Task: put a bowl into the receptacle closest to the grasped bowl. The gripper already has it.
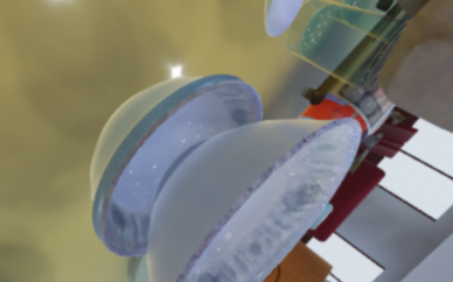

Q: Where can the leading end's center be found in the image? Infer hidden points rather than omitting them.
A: (195, 181)
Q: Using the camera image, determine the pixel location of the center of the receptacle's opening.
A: (193, 180)
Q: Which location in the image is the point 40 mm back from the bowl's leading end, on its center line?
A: (254, 233)
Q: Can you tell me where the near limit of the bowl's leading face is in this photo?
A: (172, 162)
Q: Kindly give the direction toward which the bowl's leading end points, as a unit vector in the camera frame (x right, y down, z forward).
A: [-0.63, -0.58, 0.51]
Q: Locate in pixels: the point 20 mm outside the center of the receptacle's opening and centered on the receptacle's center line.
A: (219, 203)
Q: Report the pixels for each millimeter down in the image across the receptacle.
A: 1.8
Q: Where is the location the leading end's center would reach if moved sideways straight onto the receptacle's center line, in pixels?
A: (201, 187)
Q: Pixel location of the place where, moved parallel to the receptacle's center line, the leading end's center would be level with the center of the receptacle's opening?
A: (187, 174)
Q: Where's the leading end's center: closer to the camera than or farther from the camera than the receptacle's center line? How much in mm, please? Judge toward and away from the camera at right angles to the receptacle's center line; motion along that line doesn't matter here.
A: Closer, 11 mm
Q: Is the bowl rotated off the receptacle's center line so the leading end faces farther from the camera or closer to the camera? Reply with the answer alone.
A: Farther
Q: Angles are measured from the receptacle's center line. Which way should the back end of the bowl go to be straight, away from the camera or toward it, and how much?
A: Away from the camera, 6 degrees.
